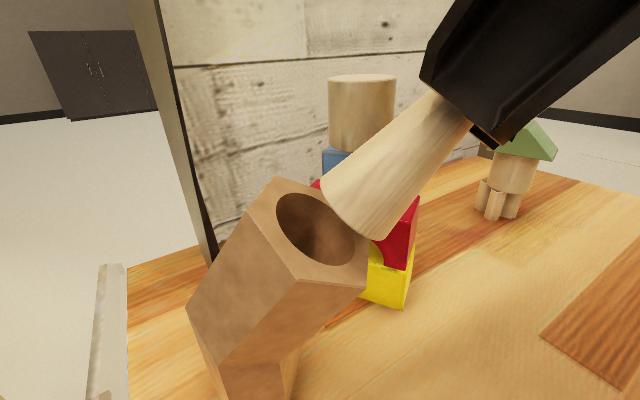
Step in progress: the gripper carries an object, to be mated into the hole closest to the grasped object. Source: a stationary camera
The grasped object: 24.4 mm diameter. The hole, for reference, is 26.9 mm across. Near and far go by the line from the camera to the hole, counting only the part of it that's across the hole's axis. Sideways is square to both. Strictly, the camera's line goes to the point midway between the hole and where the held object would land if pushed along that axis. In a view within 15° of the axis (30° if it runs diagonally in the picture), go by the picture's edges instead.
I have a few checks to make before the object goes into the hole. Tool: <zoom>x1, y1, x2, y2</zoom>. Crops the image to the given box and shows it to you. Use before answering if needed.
<zoom>240, 40, 490, 290</zoom>
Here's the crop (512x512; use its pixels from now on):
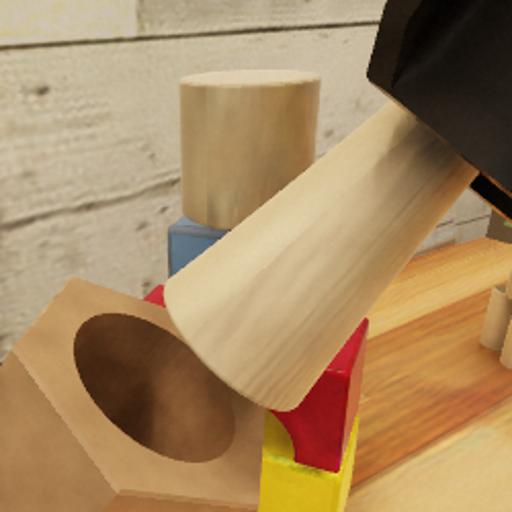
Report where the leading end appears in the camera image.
(231, 342)
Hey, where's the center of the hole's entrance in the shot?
(158, 381)
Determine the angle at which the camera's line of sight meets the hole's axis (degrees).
56
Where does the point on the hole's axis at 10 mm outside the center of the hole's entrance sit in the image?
(199, 333)
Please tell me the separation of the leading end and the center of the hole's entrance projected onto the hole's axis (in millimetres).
10
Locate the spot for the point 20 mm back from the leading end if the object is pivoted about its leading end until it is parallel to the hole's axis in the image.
(331, 232)
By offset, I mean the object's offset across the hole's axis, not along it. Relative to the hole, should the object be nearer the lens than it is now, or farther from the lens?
Nearer
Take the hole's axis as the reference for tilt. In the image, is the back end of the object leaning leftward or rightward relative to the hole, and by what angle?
Rightward, 3°
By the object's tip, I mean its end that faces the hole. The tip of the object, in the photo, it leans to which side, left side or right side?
left
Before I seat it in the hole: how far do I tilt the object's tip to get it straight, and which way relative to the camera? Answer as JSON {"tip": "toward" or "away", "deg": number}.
{"tip": "away", "deg": 6}
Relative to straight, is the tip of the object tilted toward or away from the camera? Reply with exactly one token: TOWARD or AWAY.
TOWARD
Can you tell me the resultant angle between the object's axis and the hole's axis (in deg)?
6
